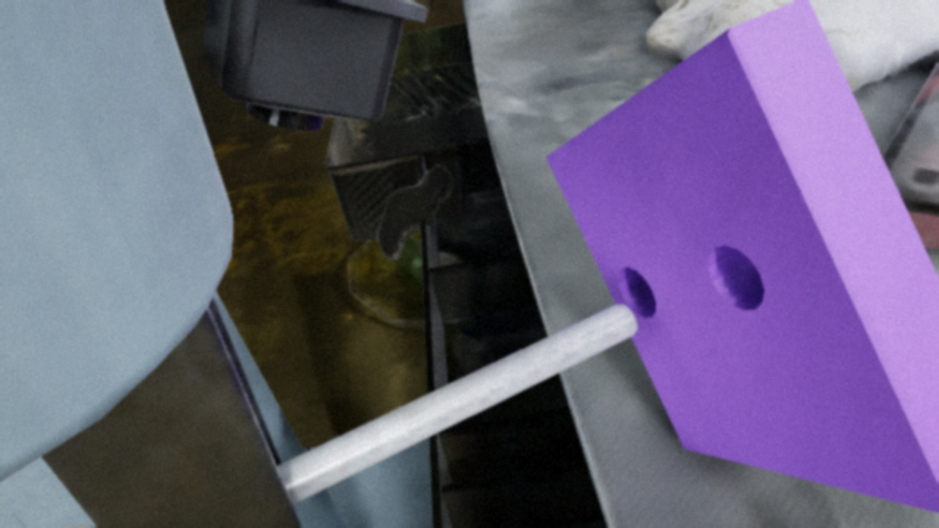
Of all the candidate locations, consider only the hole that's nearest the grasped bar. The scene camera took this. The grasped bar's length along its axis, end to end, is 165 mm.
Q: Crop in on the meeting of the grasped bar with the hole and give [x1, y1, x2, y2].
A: [510, 200, 740, 430]
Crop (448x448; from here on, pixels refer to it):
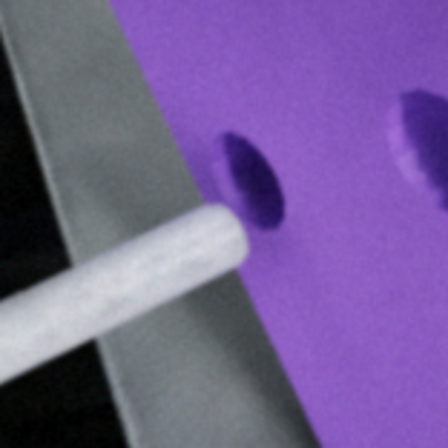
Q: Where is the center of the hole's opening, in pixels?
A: [246, 181]
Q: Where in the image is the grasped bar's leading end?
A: [231, 230]
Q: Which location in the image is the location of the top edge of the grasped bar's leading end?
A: [215, 200]
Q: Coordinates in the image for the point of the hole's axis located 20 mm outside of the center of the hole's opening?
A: [128, 245]
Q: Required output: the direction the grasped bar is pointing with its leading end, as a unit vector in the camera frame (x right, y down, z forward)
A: [0.89, -0.36, 0.29]
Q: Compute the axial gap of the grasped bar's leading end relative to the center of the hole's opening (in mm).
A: 6.0
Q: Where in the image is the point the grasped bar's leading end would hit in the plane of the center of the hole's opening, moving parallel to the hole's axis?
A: [265, 211]
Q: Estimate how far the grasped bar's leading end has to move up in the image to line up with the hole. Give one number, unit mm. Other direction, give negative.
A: 4.8
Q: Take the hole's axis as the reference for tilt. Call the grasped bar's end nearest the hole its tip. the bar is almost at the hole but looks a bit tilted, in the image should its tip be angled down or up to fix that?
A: its tip should be angled up.
